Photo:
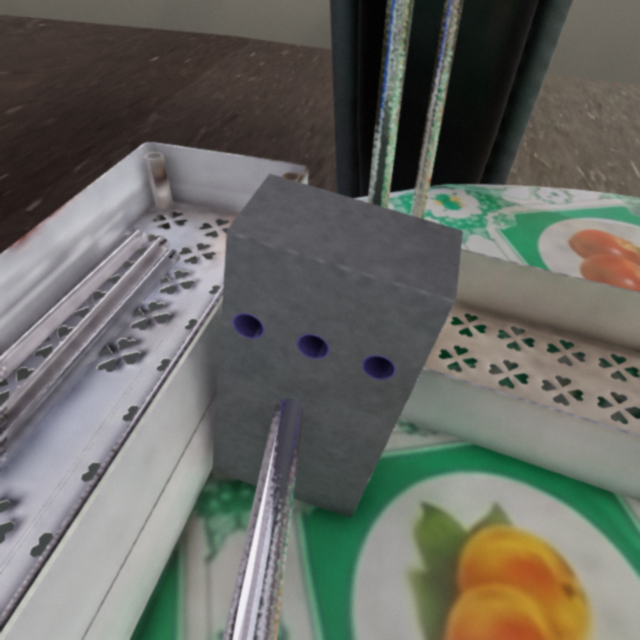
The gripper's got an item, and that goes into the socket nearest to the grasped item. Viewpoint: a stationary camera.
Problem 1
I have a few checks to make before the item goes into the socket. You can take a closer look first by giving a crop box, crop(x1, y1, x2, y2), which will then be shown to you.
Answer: crop(160, 280, 380, 500)
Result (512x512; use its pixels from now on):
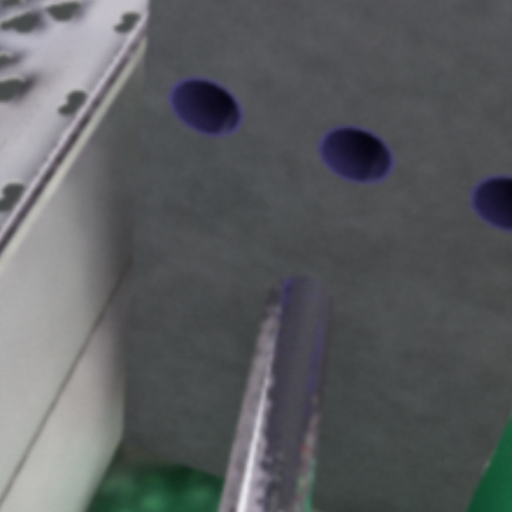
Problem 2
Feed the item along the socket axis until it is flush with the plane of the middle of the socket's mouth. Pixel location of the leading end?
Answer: (358, 155)
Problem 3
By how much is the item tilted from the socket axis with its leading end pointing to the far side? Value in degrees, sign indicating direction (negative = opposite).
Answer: 24
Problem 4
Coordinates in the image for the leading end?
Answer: (299, 306)
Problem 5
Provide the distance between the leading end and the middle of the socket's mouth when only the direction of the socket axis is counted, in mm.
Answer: 24.6 mm
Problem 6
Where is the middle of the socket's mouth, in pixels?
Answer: (356, 155)
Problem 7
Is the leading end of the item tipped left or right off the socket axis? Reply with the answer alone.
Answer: left
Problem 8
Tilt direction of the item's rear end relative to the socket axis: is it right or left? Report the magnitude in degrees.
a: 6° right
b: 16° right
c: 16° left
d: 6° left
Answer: a
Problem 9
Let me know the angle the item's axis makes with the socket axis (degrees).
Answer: 25°
